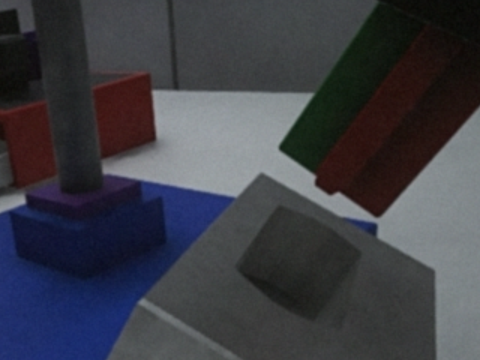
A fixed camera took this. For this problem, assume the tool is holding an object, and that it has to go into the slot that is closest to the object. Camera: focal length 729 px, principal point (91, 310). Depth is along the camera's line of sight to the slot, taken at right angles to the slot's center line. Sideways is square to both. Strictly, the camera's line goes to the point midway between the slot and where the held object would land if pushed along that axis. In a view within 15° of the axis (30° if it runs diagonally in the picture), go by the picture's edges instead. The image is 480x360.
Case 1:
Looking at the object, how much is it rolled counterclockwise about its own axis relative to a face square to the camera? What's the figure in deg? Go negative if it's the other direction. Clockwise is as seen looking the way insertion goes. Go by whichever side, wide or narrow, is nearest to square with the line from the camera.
1
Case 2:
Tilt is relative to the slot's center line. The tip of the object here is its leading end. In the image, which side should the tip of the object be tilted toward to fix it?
Right
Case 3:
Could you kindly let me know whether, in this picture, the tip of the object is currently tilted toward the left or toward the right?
The tip is tilted toward the left.
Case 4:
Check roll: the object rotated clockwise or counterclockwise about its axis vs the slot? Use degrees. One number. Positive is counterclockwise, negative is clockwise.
-2
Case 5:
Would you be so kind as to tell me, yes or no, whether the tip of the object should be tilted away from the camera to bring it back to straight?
No
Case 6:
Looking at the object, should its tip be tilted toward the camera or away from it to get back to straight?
toward
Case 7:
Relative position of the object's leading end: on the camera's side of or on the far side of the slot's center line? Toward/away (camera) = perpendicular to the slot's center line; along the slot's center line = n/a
Far side
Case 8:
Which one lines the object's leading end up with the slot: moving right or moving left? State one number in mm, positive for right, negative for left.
3.7
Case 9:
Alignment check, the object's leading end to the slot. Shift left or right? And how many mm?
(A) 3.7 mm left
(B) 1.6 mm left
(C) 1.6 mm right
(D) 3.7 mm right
D
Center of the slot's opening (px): (305, 259)
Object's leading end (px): (359, 138)
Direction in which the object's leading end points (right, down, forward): [-0.36, 0.62, 0.70]
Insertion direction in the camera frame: [-0.38, 0.77, 0.51]
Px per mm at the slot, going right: 5.4
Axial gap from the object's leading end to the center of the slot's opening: 23.1 mm
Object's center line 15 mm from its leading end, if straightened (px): (411, 57)
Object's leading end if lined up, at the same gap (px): (377, 150)
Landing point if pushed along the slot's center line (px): (289, 246)
